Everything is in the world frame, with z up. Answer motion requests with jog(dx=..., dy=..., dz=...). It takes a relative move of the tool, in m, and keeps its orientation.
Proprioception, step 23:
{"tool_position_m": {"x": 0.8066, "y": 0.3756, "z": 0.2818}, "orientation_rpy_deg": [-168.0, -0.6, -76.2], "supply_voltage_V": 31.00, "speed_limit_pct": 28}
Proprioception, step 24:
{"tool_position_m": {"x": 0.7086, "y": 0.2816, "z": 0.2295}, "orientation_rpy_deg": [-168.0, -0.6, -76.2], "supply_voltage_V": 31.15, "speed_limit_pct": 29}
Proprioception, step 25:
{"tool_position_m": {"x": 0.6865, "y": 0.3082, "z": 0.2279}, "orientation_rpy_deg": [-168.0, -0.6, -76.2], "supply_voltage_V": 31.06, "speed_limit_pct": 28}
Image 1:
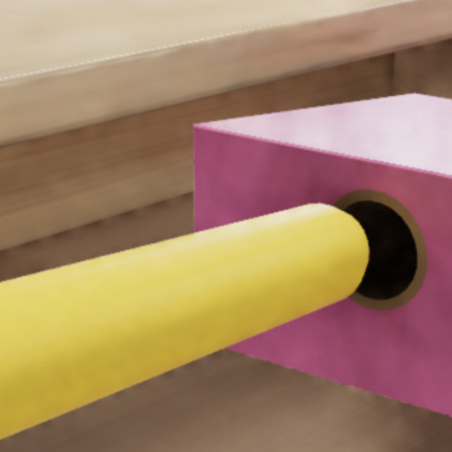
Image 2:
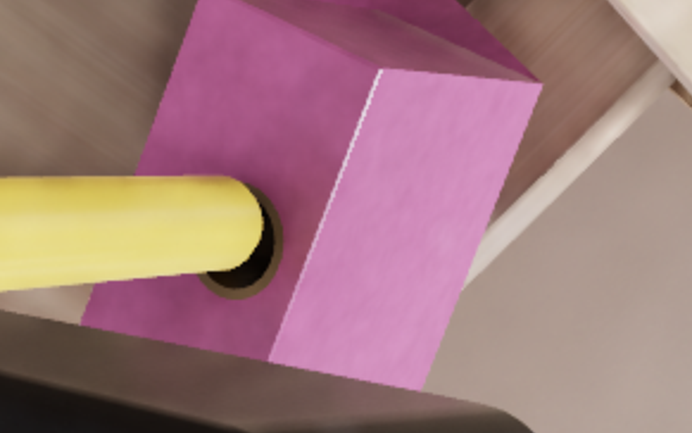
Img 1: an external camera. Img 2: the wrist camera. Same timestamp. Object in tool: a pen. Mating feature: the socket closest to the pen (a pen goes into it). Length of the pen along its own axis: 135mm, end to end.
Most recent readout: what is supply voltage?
31.06 V
